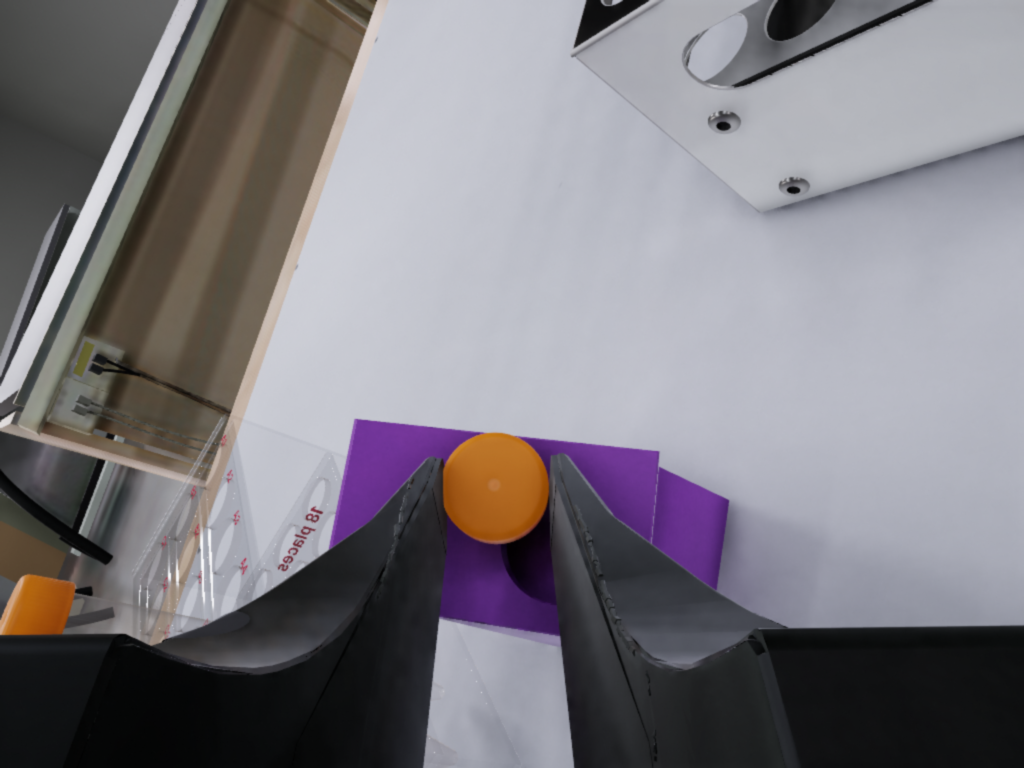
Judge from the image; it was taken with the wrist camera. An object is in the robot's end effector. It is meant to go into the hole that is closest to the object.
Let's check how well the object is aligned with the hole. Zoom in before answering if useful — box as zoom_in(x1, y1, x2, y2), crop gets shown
zoom_in(380, 290, 720, 630)
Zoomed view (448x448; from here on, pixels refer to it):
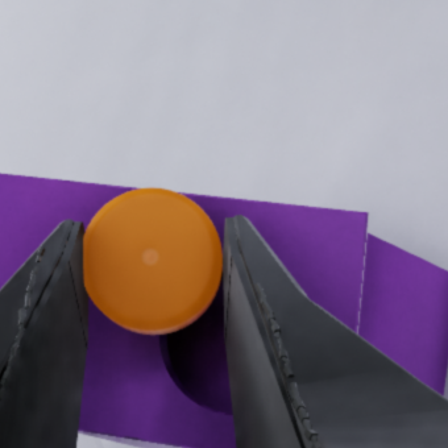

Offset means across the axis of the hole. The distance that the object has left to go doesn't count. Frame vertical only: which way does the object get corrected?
Toward the bottom

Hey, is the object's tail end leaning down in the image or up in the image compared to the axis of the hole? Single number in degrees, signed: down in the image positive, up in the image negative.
1

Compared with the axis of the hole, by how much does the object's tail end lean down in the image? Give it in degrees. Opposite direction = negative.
1

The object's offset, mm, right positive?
-12 mm

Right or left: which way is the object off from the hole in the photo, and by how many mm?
Left, 12 mm

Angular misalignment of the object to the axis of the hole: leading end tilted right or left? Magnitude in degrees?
left, 8 deg

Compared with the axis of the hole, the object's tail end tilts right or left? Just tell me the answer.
right
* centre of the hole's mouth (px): (235, 334)
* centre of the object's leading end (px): (154, 265)
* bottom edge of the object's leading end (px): (153, 335)
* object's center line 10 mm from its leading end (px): (150, 257)
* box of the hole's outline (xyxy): [159, 256, 313, 415]
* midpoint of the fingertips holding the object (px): (150, 209)

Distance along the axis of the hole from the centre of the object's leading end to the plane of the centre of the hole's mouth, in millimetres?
Can't tell exactly from nearly end-on: probably 0 to 12 mm. A look from the side would settle it.
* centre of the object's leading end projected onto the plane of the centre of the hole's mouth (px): (157, 268)
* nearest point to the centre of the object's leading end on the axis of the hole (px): (233, 332)
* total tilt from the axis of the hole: 8 deg
